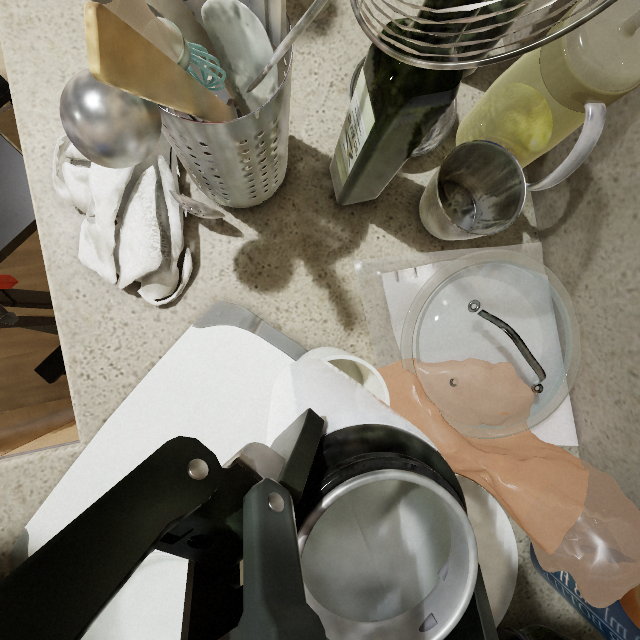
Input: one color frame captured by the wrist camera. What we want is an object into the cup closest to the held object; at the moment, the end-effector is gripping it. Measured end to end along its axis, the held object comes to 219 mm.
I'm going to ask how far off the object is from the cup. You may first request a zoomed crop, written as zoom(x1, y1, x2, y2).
zoom(140, 210, 480, 550)
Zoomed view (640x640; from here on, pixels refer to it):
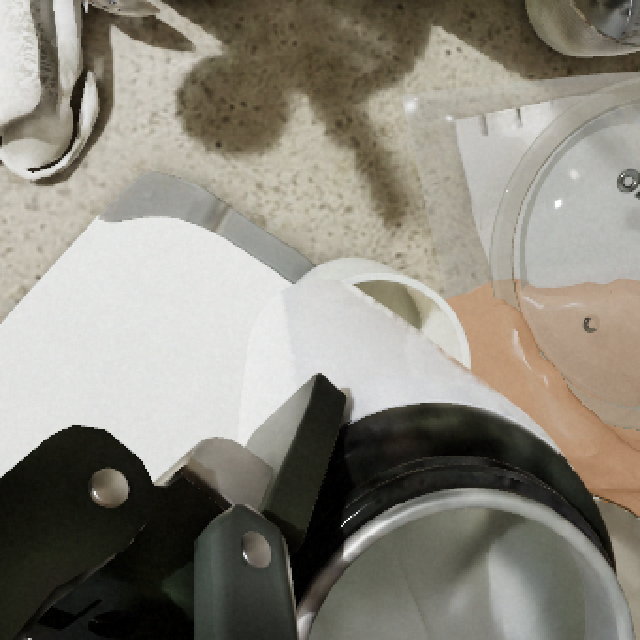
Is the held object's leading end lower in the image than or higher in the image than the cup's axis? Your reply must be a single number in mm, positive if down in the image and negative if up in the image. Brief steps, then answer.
Leading end at (321, 351), cup at (378, 368)
Gap along the axis ≈ 3.6 mm
Pushed straight in, it lands at (320, 349)
Its miss has a component of 20.2 px up in the image
Scale that way ≈ 2.06 px/mm
Offset = 20.2 / 2.06 = 9.8 mm
=> -9.8
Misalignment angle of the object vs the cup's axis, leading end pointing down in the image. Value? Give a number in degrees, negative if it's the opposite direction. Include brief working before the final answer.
Leading end at (321, 351)
50 mm back along its center line: (333, 378)
If it were straight, that would be at (332, 377)
The difference has a component of 0.8 px down in the image
At about 2.49 px/mm, that's 0.8 / 2.49 = 0.3 mm
Its tail end leans asin(0.3 / 50) = 0° that way
=> 0
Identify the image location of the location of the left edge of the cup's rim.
(290, 370)
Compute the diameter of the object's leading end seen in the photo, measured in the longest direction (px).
146 px
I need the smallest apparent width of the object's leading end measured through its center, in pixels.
141 px
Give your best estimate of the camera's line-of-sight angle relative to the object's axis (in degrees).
14 deg
